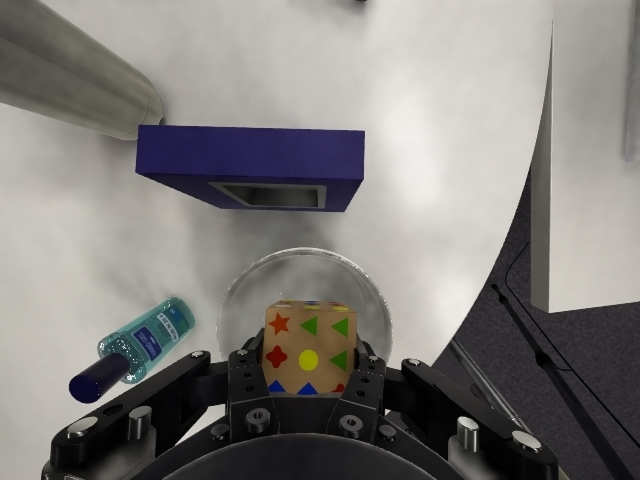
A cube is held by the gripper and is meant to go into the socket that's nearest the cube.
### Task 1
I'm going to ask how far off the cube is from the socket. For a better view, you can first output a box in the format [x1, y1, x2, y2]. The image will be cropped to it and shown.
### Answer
[100, 90, 470, 460]
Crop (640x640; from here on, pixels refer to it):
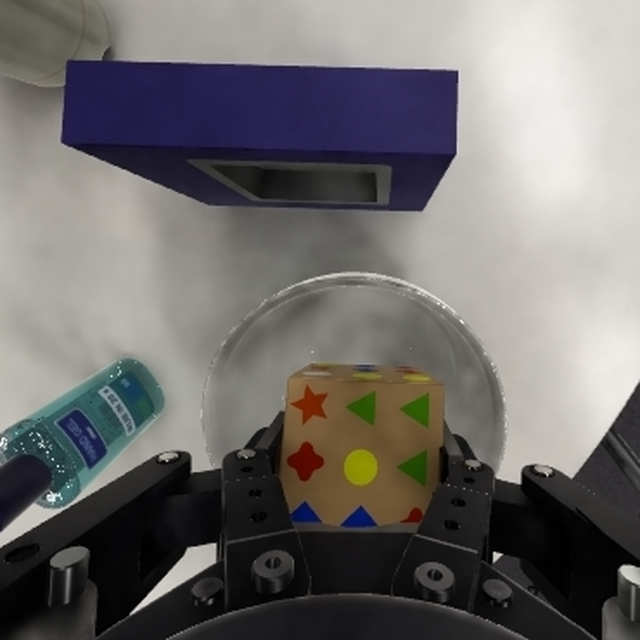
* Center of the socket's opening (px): [307, 186]
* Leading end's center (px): [366, 369]
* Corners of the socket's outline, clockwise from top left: [206, 164], [375, 169], [377, 202], [260, 199]
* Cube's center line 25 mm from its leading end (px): [363, 434]
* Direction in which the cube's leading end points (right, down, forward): [0.03, -0.99, 0.17]
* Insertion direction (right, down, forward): [0.03, -1.00, 0.05]
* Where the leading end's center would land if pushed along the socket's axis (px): [371, 189]
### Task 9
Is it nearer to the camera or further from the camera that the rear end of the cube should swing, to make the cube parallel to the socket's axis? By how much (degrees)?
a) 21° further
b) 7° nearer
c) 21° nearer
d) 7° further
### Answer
d
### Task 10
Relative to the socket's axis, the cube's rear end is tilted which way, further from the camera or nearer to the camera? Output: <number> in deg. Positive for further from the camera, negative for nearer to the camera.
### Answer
-7
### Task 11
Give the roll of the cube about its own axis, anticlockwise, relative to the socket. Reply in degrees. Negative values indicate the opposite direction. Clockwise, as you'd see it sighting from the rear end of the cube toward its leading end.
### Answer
-2
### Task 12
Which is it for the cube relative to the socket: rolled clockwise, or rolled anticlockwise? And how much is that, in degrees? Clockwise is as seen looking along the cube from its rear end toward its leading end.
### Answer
2° clockwise
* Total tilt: 7°
